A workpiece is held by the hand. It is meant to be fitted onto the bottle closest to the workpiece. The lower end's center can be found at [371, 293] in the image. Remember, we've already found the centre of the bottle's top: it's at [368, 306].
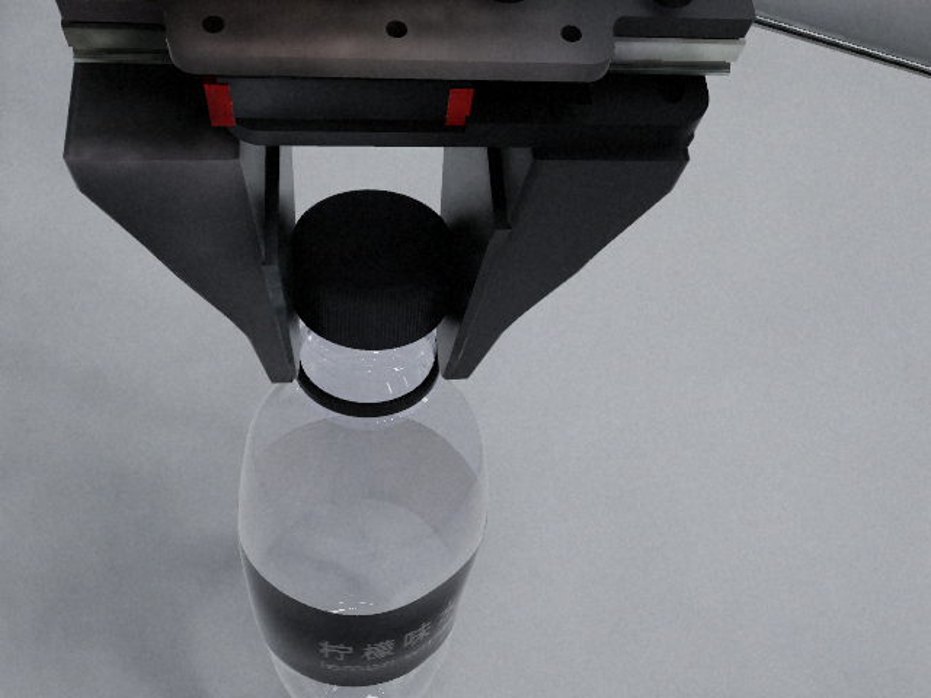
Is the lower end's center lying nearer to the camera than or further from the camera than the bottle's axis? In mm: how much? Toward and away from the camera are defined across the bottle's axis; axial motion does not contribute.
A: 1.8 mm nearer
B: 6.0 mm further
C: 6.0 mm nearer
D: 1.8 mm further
A

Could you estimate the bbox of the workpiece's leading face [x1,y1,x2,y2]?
[292, 241, 449, 351]

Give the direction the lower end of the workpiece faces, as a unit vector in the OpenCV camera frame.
[-0.09, 0.67, 0.73]

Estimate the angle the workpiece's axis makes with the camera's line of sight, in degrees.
45.6

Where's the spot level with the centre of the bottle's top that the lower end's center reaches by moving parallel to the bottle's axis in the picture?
[370, 313]

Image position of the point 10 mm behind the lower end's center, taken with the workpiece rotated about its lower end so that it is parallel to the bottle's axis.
[372, 254]

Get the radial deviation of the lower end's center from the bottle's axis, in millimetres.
1.9
